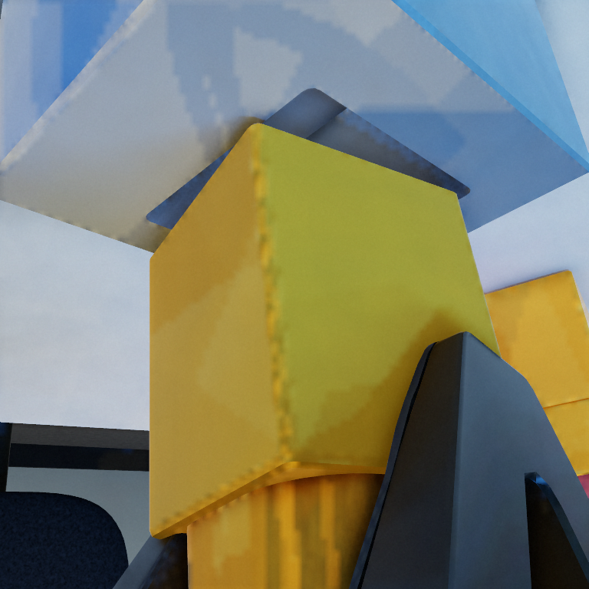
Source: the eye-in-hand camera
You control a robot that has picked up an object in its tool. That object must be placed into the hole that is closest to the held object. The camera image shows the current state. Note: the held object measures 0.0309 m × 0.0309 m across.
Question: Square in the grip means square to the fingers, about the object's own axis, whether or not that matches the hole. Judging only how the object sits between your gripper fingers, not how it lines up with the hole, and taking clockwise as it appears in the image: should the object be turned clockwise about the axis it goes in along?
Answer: Yes
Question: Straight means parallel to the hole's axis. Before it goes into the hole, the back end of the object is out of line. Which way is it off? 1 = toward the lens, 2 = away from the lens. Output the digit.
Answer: 1
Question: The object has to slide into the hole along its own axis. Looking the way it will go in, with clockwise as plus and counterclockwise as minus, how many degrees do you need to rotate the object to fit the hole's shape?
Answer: +12°
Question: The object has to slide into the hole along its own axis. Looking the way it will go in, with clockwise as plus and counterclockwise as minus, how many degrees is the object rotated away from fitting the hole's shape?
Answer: -12°
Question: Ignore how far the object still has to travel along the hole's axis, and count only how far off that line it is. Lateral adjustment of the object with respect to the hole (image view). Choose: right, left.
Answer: Right
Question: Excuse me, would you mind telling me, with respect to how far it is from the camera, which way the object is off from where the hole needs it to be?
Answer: Too far from the camera
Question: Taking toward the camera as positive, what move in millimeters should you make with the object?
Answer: 1.5 mm
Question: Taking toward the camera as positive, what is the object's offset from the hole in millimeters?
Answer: -1.5 mm
